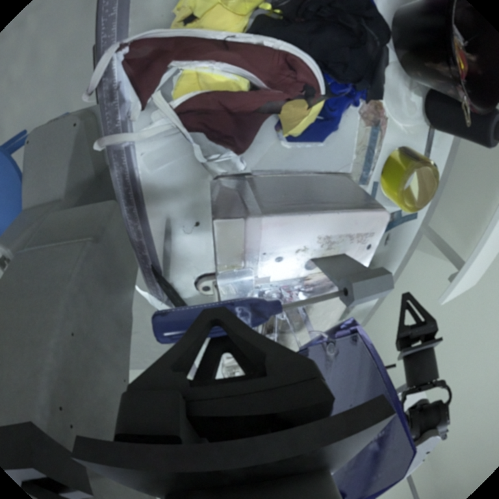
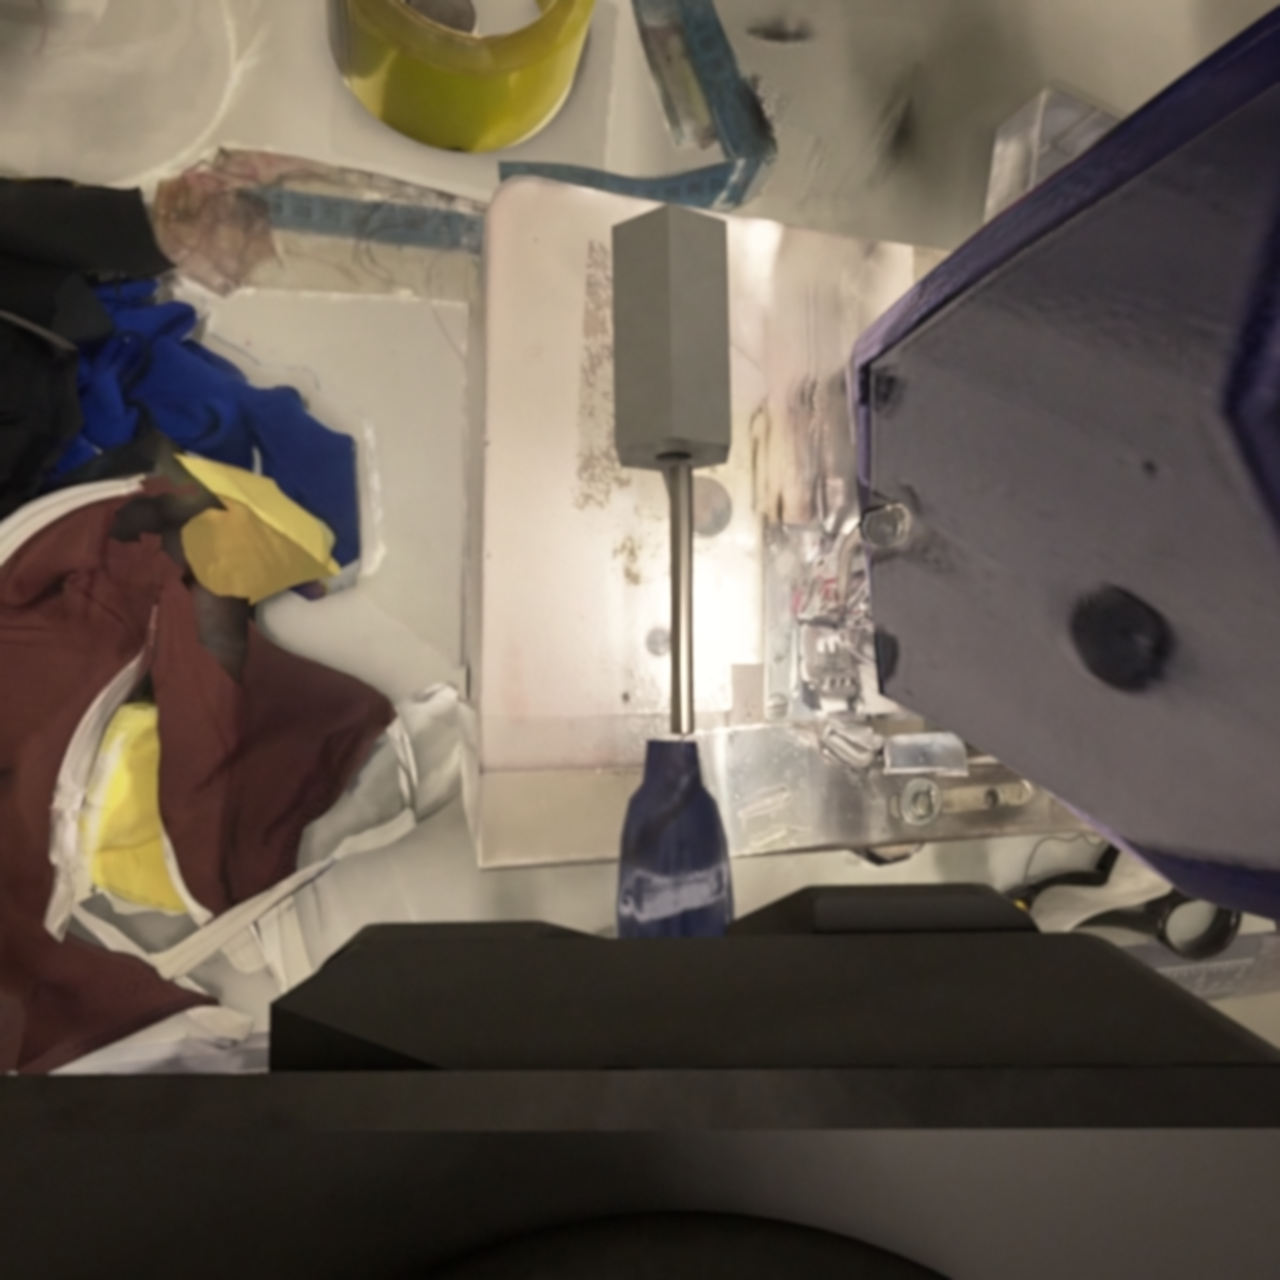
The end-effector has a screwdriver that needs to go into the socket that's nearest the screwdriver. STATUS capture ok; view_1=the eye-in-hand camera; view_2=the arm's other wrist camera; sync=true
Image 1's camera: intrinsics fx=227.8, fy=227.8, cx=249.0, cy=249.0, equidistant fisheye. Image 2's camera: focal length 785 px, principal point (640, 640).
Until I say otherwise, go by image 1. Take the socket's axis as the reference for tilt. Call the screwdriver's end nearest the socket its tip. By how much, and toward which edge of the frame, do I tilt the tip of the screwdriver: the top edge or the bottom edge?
2° toward the bottom edge

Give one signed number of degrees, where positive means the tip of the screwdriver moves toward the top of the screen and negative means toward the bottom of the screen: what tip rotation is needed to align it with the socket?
-2

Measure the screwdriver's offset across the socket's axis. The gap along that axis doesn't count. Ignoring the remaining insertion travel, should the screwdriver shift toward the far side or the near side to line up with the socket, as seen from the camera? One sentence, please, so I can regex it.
It should shift toward the near side.

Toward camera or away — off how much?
2.4 mm away from the camera.

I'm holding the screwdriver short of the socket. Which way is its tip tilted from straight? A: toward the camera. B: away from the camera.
B

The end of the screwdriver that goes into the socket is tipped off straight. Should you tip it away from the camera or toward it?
toward

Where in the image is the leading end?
(342, 292)

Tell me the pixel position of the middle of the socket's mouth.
(345, 291)

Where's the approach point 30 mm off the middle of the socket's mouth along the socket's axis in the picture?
(311, 300)

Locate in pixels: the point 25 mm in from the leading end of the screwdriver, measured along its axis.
(314, 300)

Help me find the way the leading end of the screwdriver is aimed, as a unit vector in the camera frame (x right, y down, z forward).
[0.96, -0.14, 0.23]

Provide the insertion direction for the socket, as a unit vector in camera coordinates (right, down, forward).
[0.98, -0.12, 0.18]

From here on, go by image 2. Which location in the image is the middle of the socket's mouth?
(673, 456)

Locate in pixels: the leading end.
(681, 466)

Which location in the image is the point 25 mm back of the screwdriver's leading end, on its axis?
(683, 592)

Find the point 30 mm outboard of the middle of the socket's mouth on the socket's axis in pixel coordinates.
(676, 611)

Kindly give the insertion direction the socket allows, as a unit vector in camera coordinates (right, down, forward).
[-0.02, -1.00, 0.05]

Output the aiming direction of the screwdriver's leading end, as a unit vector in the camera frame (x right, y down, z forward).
[-0.01, -0.99, 0.10]

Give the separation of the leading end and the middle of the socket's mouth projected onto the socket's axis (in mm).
1.4

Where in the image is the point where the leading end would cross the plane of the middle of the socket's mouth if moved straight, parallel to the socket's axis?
(681, 459)

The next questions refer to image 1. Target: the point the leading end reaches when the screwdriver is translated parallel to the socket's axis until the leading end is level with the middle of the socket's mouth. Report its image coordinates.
(343, 292)
